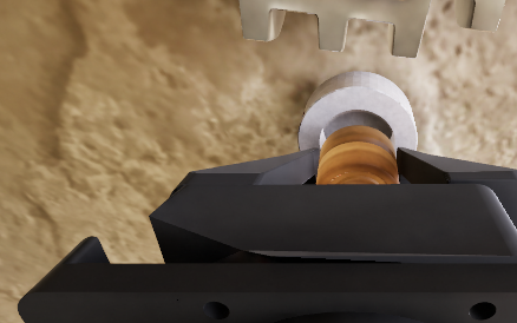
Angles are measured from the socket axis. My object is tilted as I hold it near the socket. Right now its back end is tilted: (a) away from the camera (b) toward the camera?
a
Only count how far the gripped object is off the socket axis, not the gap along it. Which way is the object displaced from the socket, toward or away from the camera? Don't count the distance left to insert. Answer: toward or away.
away
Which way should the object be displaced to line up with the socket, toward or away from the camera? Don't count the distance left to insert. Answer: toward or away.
toward
